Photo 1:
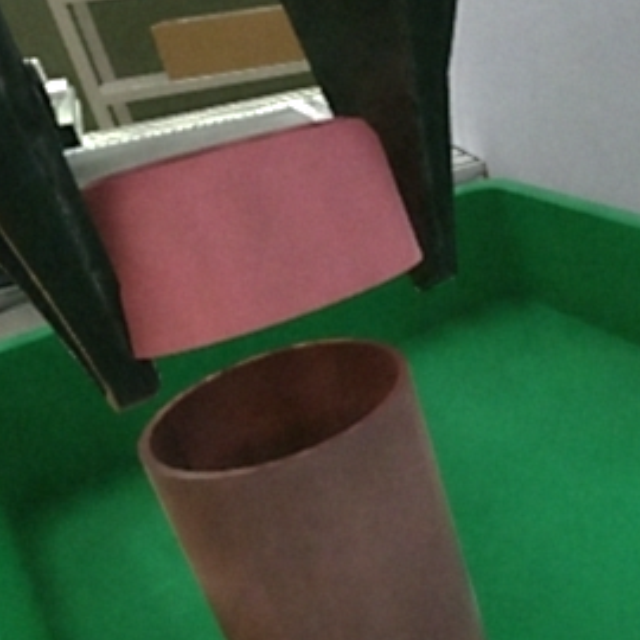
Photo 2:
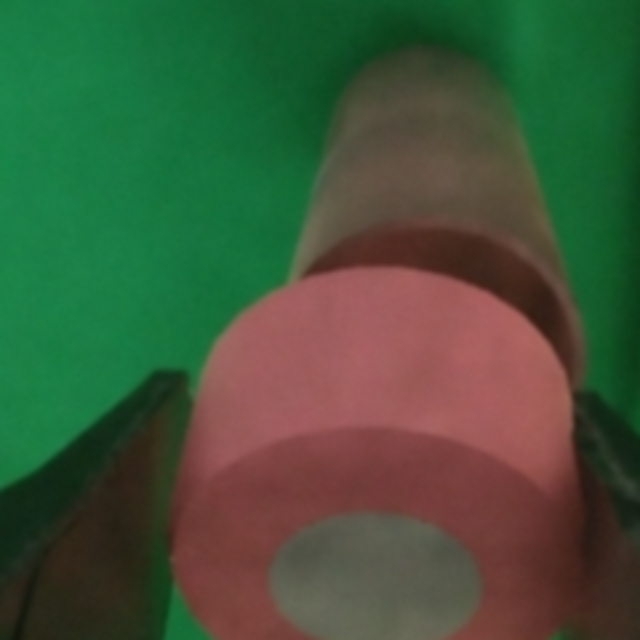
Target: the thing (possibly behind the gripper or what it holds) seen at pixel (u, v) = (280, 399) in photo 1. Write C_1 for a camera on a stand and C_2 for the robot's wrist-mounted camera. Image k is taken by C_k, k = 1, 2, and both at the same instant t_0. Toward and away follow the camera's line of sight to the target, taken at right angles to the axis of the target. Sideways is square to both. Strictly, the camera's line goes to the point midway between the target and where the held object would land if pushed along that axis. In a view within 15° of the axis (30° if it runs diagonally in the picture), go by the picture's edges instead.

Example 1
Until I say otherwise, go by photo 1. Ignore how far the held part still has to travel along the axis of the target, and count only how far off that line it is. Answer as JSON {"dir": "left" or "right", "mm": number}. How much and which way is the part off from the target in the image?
{"dir": "right", "mm": 5.5}
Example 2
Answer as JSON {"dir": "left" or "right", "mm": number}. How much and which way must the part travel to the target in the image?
{"dir": "left", "mm": 5.5}
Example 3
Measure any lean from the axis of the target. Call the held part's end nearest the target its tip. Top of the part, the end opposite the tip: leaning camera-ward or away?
Away
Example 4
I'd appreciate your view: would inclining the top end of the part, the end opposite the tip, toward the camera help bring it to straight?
Yes
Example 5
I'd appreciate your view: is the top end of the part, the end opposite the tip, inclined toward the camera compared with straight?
No
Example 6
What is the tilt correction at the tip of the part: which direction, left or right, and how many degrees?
Left, 3°
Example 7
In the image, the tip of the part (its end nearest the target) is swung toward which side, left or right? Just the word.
right
